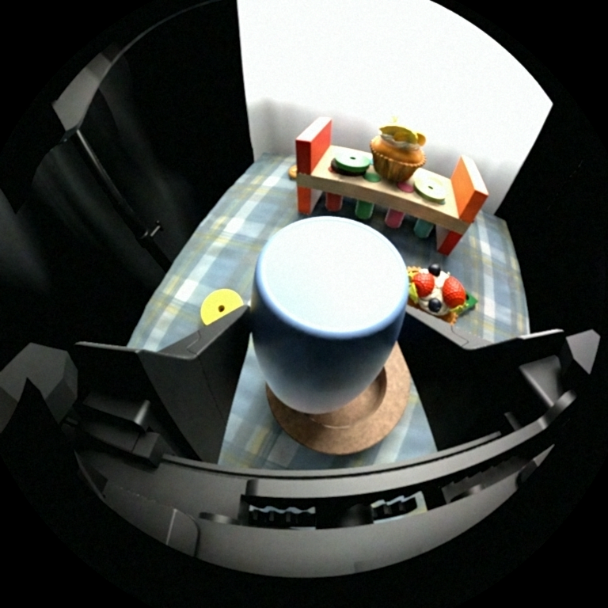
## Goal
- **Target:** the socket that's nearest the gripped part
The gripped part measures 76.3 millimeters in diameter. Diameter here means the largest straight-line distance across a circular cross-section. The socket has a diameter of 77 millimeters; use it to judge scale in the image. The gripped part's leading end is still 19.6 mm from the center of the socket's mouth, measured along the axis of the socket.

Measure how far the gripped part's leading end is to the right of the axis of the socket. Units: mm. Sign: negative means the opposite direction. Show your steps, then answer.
Leading end at (316, 361), socket at (340, 380)
Gap along the axis ≈ 19.6 mm
Pushed straight in, it lands at (315, 366)
Its miss has a component of 25.0 px left
Scale that way ≈ 1.25 px/mm
Offset = 25.0 / 1.25 = 20.0 mm
So: -20.0

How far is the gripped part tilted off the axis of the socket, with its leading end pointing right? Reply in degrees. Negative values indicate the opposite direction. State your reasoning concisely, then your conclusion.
Leading end at (316, 361)
50 mm back along its center line: (322, 333)
If it were straight, that would be at (320, 340)
The difference has a component of 2.0 px right
At about 1.91 px/mm, that's 2.0 / 1.91 = 1.0 mm
Its tail end leans asin(1.0 / 50) = 1° that way, so its leading end points left
So: -1

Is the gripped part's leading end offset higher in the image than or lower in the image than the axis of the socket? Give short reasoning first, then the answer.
Leading end at (316, 361), socket at (340, 380)
Gap along the axis ≈ 19.6 mm
Pushed straight in, it lands at (315, 366)
Its miss has a component of 14.7 px toward the top of the picture
Scale that way ≈ 1.22 px/mm
Offset = 14.7 / 1.22 = 12.0 mm
So: higher

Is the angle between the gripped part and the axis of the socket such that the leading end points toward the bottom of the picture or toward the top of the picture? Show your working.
Leading end at (316, 361)
50 mm back along its center line: (322, 333)
If it were straight, that would be at (320, 340)
The difference has a component of 7.0 px toward the top of the picture
At about 1.81 px/mm, that's 7.0 / 1.81 = 3.9 mm
Its tail end leans asin(3.9 / 50) = 4° that way, so its leading end points toward the bottom of the picture
So: down
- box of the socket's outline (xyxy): [292, 334, 387, 428]
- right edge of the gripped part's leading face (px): (367, 359)
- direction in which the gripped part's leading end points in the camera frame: [-0.01, 0.51, 0.86]
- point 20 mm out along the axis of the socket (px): (344, 376)
